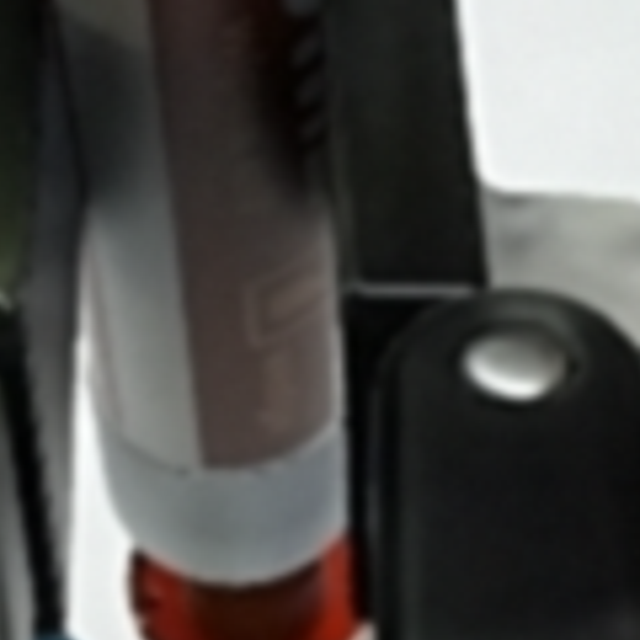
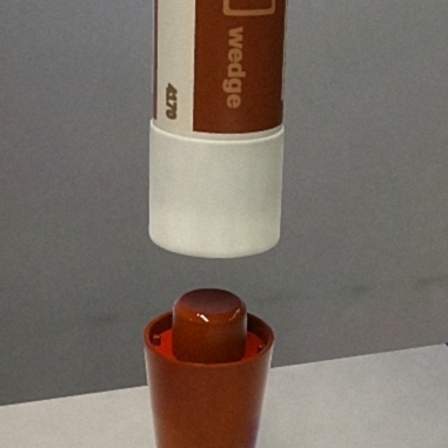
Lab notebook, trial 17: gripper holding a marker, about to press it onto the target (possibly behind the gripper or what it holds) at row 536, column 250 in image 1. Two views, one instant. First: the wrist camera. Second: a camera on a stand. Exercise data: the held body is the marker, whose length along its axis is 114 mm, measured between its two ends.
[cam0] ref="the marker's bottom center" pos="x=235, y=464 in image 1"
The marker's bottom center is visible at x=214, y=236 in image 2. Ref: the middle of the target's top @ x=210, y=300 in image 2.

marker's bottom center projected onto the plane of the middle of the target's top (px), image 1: x=244, y=537
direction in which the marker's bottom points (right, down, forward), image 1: [0.03, 0.44, 0.90]
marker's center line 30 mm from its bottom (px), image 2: x=220, y=25

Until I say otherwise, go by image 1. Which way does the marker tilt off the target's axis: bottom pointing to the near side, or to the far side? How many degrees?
far side, 4.8 degrees

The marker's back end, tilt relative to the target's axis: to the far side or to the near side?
near side
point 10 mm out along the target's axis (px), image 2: x=211, y=238
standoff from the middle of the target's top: 10.2 mm

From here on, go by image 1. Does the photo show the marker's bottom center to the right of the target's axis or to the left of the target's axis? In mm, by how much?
left, 0.4 mm
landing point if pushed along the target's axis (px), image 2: x=213, y=301
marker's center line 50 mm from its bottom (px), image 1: x=197, y=70
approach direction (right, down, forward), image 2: [-0.10, 0.90, 0.43]
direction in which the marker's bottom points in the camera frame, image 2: [-0.09, 0.93, 0.36]
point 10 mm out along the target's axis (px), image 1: x=241, y=465
